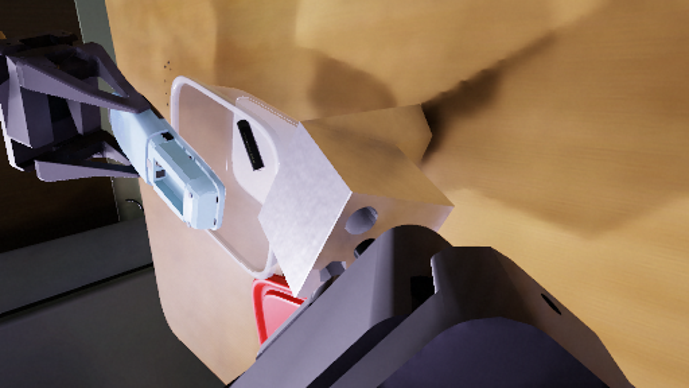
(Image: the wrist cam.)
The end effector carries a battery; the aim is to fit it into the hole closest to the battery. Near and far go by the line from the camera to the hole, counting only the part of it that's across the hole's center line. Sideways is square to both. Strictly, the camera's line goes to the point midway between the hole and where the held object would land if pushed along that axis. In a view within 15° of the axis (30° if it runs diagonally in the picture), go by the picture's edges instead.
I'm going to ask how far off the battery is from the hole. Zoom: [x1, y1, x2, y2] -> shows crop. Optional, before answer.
[280, 160, 420, 300]
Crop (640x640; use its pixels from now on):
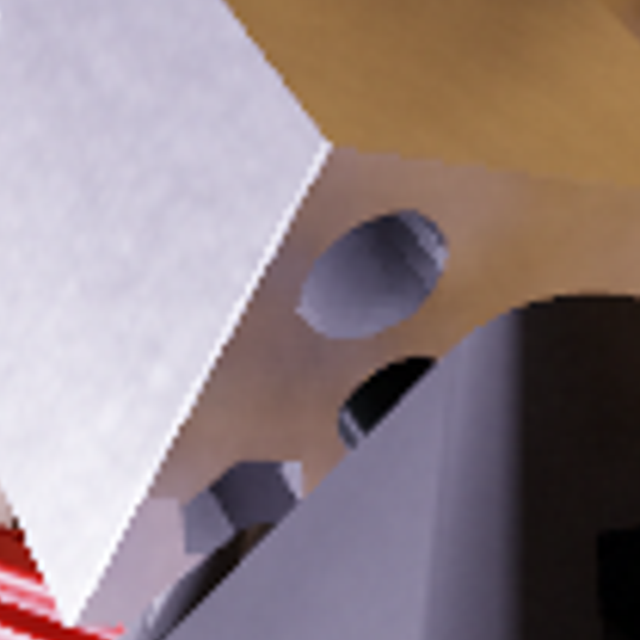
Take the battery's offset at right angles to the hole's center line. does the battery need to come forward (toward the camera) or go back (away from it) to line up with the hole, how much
forward, 6 mm
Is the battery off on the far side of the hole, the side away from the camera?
Yes
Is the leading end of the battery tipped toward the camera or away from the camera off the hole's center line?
Toward
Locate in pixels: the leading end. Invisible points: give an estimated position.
[382, 385]
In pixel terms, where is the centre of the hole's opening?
[374, 278]
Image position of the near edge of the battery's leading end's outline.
[363, 360]
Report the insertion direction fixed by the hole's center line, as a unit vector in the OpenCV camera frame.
[-0.42, -0.59, 0.69]
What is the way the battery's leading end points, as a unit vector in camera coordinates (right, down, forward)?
[-0.47, -0.65, 0.60]
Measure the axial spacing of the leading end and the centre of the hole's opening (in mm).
4 mm
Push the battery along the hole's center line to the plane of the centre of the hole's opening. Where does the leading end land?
[358, 350]
